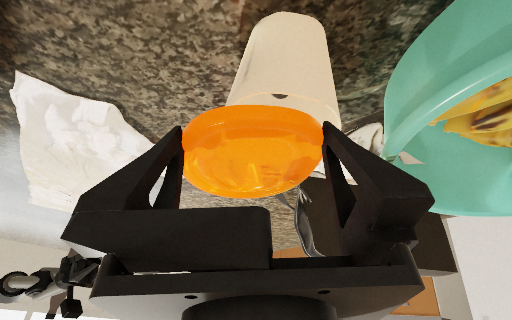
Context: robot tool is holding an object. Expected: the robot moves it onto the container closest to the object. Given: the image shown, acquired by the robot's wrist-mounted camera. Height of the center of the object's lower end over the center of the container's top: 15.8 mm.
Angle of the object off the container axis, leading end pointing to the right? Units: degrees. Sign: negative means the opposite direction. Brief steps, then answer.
Leading end at (247, 158)
10 mm back along its center line: (248, 170)
If it were straight, that would be at (246, 170)
The difference has a component of 1.7 px to the right
At about 1.36 px/mm, that's 1.7 / 1.36 = 1.2 mm
Its rear end leans asin(1.2 / 10) = 7° that way, so its leading end points to the left
Answer: -7
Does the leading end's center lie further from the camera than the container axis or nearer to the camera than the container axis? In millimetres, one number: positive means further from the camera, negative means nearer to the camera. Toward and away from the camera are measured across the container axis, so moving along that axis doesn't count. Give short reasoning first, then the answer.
Leading end at (247, 158), container at (272, 146)
Gap along the axis ≈ 15.8 mm
Pushed straight on, it lands at (250, 141)
Its miss has a component of 3.4 px nearer to the camera
Scale that way ≈ 0.71 px/mm
Offset = 3.4 / 0.71 = 4.8 mm
Answer: -4.8
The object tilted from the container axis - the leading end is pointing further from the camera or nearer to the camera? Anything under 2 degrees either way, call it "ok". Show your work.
If it were straight, the object would be seen about 59° from end-on
It's seen about 64° from end-on
Its rear end leans 64 - 59 = 5° further from the camera, so its leading end points nearer to the camera
Answer: Nearer
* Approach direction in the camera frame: [0.09, -0.86, 0.51]
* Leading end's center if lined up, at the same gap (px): (271, 164)
